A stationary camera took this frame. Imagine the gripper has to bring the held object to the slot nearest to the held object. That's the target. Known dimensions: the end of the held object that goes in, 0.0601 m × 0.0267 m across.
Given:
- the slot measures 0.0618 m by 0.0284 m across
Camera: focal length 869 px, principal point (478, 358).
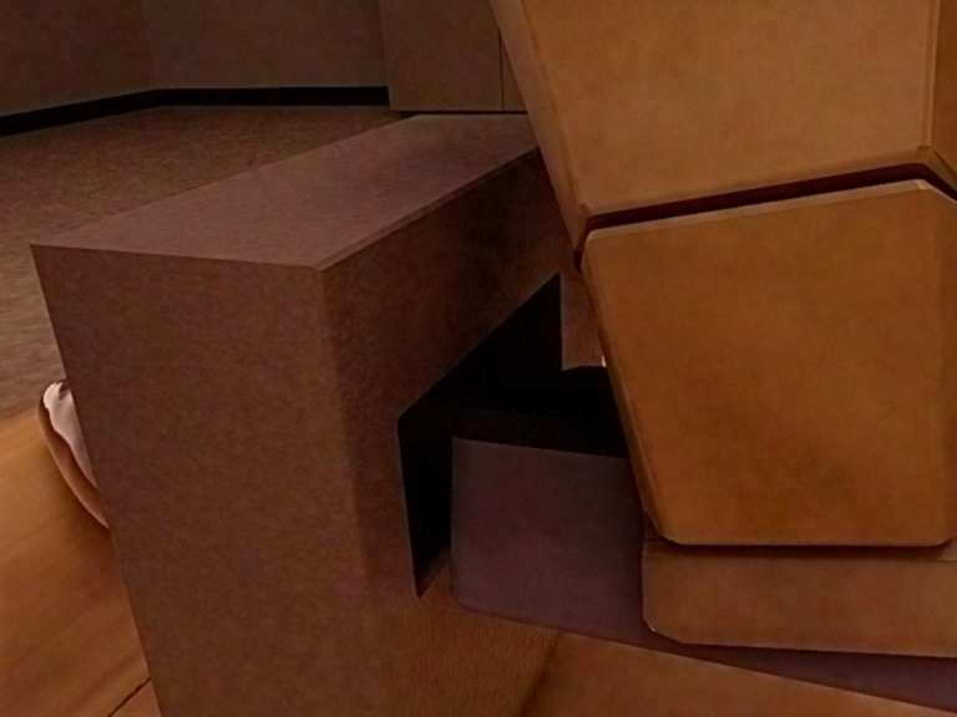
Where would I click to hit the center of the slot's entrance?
(498, 412)
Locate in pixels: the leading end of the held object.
(519, 463)
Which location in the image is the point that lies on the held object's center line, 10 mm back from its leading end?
(579, 471)
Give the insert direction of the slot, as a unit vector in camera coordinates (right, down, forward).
[-0.91, -0.11, 0.40]
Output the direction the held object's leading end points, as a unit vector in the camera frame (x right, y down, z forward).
[-0.92, -0.06, 0.39]
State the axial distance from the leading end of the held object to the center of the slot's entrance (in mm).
4.2
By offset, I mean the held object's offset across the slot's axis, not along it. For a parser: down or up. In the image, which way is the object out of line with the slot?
down
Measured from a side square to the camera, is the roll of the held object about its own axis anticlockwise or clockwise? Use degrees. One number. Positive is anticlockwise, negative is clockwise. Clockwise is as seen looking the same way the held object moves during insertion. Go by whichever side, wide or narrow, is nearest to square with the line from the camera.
14
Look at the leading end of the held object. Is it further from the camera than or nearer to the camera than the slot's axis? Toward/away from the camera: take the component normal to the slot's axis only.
Further
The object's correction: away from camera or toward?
Toward the camera.
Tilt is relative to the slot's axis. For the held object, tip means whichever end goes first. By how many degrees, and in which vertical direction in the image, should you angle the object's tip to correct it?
3° up
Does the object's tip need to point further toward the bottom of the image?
No
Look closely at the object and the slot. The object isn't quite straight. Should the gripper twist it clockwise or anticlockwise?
anticlockwise
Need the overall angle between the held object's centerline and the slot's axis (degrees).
3
